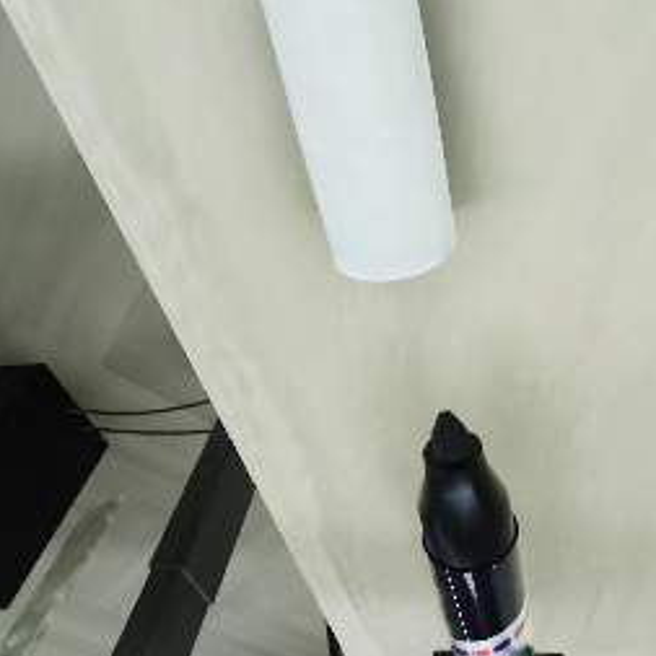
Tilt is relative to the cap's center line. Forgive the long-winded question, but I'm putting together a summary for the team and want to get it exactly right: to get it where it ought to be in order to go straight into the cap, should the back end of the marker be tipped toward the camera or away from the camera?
Away
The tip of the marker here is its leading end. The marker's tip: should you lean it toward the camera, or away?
toward
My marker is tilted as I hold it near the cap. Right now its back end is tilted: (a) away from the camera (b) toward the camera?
b
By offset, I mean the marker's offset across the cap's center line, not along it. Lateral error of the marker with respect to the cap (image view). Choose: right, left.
Right
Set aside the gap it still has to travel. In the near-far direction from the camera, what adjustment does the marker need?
Move it farther from the camera.
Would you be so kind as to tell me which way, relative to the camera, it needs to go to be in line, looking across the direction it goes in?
Away from the camera
